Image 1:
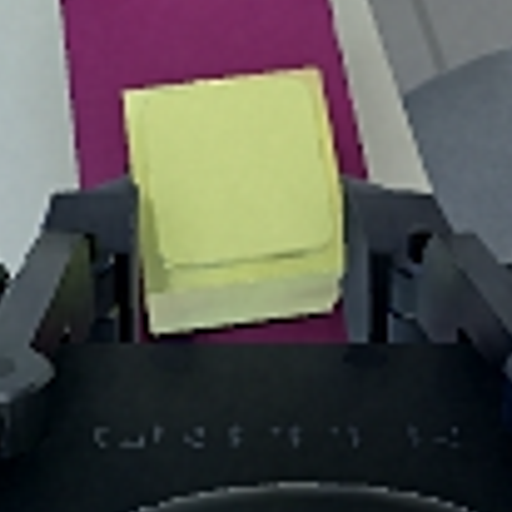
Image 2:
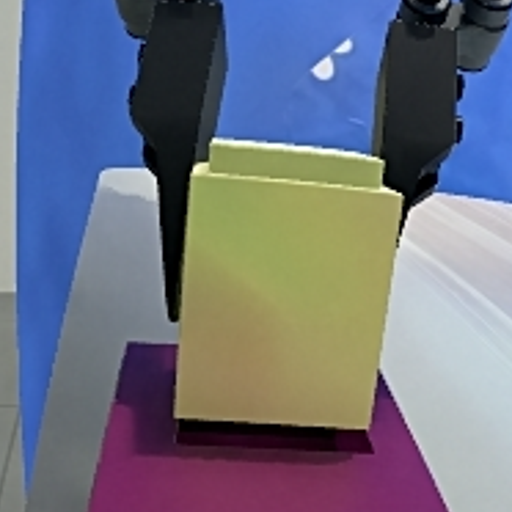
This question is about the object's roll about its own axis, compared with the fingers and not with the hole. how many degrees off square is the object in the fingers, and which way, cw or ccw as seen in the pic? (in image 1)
7° ccw
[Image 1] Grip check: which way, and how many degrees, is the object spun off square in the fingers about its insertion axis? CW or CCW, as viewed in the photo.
CCW 7°
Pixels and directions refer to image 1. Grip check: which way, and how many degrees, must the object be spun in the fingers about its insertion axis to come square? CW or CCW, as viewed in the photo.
CW 7°
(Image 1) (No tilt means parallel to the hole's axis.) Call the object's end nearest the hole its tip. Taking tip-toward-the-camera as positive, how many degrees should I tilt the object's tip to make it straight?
5 degrees
